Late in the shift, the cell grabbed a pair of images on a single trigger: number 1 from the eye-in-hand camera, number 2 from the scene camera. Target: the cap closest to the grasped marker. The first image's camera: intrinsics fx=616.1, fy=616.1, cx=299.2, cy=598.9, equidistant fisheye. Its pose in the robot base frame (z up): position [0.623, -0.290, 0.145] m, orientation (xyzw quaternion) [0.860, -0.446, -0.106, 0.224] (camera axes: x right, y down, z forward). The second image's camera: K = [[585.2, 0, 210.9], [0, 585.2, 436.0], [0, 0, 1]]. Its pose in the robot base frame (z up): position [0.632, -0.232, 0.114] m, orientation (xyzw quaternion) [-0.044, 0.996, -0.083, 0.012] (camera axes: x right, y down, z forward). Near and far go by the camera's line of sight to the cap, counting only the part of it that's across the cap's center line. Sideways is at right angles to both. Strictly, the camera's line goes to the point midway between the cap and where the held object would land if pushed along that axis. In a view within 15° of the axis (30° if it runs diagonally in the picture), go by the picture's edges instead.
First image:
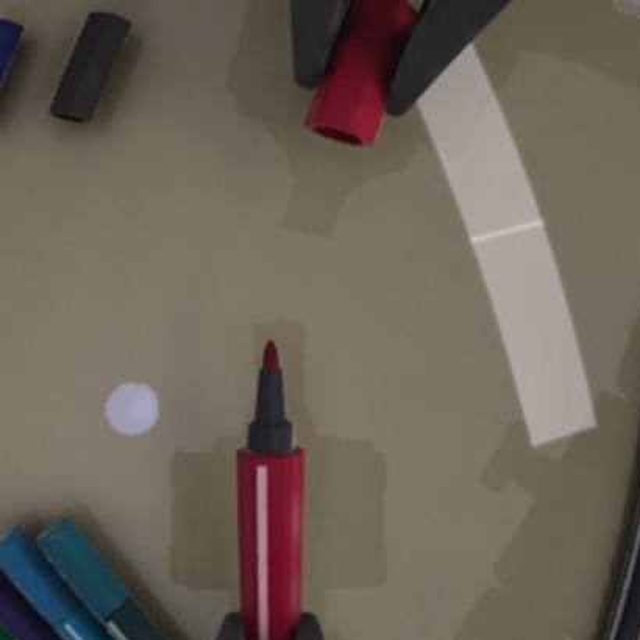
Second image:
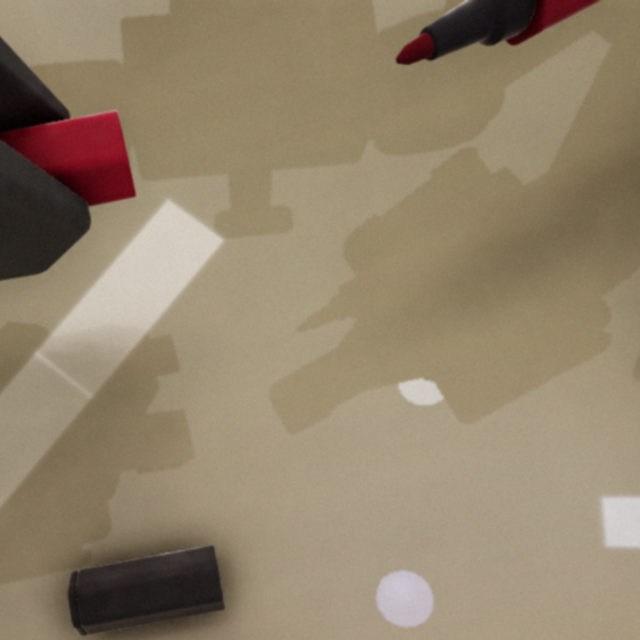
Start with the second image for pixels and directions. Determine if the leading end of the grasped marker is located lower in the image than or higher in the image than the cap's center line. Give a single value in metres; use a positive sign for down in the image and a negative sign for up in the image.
-0.004
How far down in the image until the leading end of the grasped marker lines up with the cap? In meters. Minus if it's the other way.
0.004
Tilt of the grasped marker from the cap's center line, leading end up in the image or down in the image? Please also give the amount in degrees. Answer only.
14 degrees down
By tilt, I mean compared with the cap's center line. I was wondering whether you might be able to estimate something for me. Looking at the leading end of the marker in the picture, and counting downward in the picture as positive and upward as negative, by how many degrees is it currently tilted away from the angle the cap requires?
+14°
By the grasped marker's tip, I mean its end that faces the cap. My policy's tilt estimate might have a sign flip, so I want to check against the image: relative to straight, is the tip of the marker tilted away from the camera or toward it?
The tip is tilted toward the camera.
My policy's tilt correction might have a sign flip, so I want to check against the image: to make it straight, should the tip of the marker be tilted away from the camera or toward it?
The tip should be tilted away from the camera.
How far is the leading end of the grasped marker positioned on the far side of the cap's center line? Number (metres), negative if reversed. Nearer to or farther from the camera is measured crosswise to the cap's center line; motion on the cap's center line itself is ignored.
-0.005
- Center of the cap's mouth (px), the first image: (337, 135)
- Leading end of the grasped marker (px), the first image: (270, 339)
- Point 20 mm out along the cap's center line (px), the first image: (299, 247)
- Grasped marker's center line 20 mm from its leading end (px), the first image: (270, 463)
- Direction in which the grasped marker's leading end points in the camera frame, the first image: [0.02, -0.88, -0.48]
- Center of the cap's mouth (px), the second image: (126, 153)
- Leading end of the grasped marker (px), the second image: (396, 61)
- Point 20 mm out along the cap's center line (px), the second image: (271, 124)
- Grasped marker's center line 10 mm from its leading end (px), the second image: (463, 25)
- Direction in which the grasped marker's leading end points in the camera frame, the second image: [-0.87, 0.49, -0.07]
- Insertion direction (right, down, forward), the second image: [-0.97, 0.22, -0.05]
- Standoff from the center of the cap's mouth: 0.035 m
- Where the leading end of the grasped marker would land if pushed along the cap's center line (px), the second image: (119, 115)
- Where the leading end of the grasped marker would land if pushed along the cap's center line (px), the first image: (342, 125)
